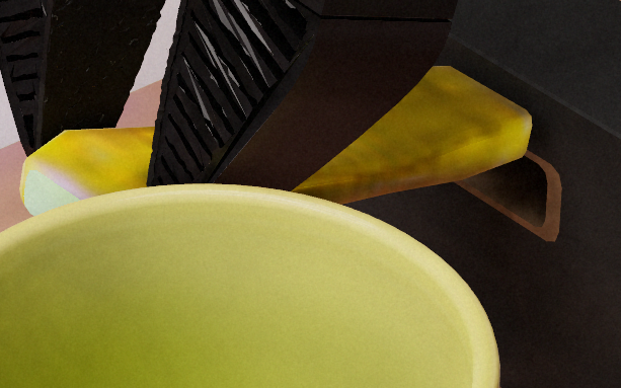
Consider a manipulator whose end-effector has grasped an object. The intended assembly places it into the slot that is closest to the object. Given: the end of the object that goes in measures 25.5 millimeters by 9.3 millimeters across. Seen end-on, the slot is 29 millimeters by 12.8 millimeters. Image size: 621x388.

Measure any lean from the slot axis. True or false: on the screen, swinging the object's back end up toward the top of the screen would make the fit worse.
True
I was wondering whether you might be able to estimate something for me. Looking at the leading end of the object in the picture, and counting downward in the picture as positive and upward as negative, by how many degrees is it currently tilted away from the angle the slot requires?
+10.4°
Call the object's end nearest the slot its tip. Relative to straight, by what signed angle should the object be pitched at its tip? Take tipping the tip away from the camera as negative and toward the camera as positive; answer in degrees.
+11.1°
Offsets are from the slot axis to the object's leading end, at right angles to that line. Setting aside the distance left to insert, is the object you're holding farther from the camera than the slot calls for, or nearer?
Nearer
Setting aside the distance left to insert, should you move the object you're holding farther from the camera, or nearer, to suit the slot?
Farther
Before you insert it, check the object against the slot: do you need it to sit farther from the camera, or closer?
Farther
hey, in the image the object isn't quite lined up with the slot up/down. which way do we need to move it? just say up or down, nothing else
down
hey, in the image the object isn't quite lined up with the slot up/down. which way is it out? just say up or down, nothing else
up
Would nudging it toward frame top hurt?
Yes
